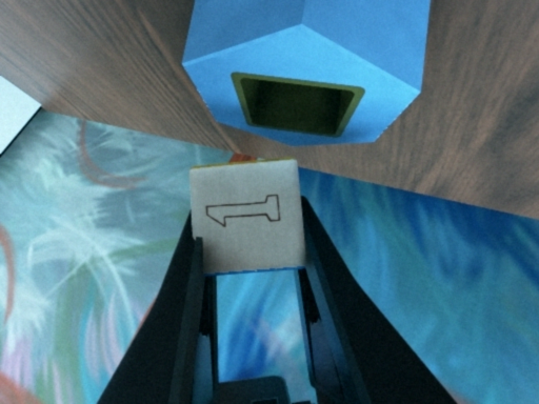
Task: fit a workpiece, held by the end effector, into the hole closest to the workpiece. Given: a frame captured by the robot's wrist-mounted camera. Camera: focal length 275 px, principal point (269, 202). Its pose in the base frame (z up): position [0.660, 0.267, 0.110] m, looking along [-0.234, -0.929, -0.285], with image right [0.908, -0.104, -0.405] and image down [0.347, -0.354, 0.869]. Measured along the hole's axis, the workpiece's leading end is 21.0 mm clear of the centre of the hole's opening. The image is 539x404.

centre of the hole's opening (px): (294, 110)
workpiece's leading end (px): (248, 171)
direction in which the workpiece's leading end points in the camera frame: [-0.08, -0.99, 0.09]
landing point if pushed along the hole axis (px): (258, 111)

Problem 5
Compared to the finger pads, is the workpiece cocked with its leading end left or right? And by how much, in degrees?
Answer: 0°

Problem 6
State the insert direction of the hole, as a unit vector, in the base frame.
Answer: [-0.22, 0.22, -0.95]

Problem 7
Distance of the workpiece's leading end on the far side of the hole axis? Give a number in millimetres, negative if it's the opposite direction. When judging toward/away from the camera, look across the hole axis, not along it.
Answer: +5.1

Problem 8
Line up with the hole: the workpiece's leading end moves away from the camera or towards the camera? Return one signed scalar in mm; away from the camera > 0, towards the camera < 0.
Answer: -5.1

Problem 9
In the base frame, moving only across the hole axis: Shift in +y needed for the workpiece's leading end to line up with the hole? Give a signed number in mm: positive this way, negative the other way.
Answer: +2.7

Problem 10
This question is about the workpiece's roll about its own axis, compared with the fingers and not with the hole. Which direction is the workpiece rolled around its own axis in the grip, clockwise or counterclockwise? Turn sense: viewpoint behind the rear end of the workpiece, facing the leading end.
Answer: counterclockwise

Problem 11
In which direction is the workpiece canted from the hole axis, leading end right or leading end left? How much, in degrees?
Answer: left, 14°

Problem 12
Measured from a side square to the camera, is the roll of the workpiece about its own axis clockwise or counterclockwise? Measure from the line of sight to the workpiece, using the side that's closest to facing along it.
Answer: counterclockwise
